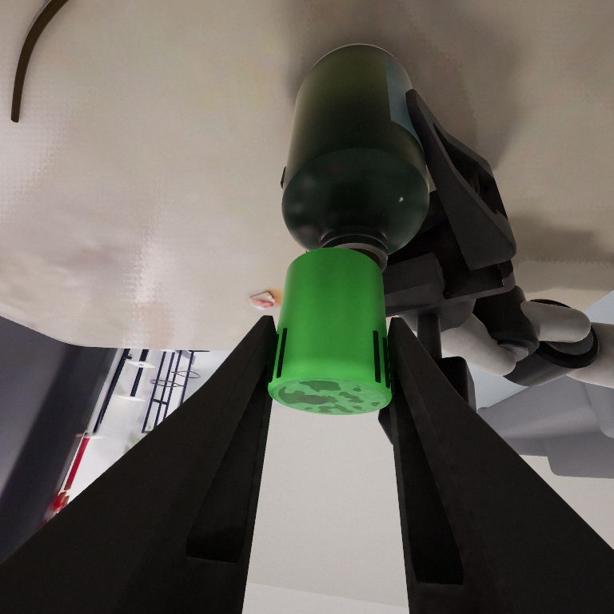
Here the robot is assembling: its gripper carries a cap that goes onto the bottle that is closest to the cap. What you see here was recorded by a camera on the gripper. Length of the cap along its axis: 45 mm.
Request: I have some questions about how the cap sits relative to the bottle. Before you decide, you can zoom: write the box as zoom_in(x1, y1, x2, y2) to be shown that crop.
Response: zoom_in(160, 240, 430, 510)
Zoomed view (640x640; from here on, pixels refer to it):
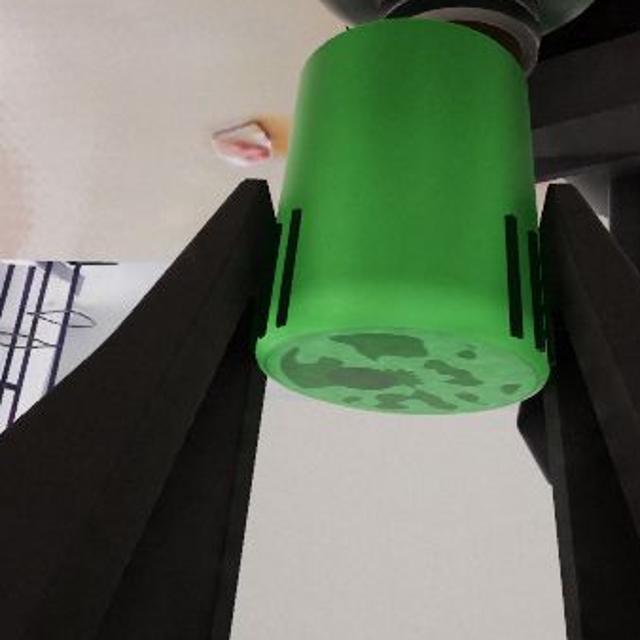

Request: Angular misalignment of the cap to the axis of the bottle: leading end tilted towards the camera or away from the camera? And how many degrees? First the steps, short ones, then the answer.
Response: Leading end at (410, 98)
30 mm back along its center line: (403, 267)
If it were straight, that would be at (404, 277)
The difference has a component of 8.2 px towards the camera
At about 2.34 px/mm, that's 8.2 / 2.34 = 3.5 mm
Its back end leans asin(3.5 / 30) = 7° that way, so its leading end points away from the camera
Answer: 7 degrees away

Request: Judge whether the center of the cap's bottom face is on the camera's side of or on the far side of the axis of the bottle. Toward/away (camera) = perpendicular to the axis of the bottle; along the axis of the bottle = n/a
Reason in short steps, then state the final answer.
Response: Leading end at (410, 98), bottle at (457, 63)
Gap along the axis ≈ 5.0 mm
Pushed straight on, it lands at (411, 72)
Its miss has a component of 9.5 px away from the camera
Scale that way ≈ 3.57 px/mm
Offset = 9.5 / 3.57 = 2.7 mm
Answer: Far side
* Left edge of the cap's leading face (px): (299, 97)
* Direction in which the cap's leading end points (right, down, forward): [0.08, -0.82, 0.56]
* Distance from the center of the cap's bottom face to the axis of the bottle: 7.7 mm
